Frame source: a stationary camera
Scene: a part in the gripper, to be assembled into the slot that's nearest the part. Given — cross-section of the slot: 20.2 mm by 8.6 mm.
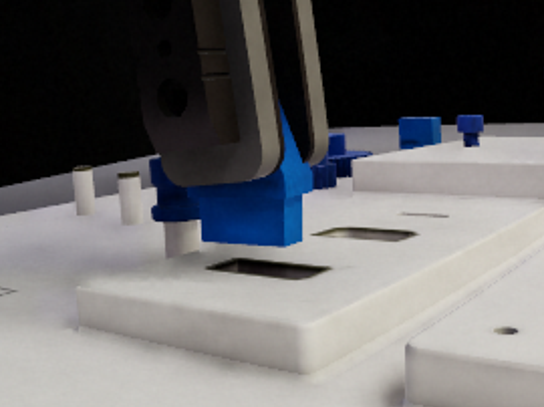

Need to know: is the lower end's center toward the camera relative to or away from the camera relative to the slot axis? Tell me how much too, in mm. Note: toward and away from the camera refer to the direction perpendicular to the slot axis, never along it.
Away, 1.3 mm

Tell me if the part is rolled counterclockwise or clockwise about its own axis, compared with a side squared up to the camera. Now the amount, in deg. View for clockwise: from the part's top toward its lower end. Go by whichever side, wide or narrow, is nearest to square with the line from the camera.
Clockwise, 32°

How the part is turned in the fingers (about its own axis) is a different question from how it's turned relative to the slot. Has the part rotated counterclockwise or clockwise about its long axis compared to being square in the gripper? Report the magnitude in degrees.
Counterclockwise, 4°

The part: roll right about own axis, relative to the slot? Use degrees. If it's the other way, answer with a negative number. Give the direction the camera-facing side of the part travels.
6

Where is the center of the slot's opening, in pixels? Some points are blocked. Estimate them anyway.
(266, 268)

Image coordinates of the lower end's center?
(251, 241)

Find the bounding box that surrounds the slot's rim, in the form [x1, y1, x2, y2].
[208, 258, 326, 278]

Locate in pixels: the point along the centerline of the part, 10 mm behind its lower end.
(248, 186)

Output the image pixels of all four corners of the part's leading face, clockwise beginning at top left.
(201, 241), (220, 235), (303, 241), (286, 247)

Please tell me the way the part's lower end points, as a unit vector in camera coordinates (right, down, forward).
[0.06, 0.98, 0.18]

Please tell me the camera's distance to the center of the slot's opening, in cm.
13.7 cm

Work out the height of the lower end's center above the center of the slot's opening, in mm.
4.8 mm

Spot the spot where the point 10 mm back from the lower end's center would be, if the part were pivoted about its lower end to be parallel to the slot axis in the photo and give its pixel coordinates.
(248, 186)

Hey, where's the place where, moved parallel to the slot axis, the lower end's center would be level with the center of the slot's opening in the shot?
(253, 267)
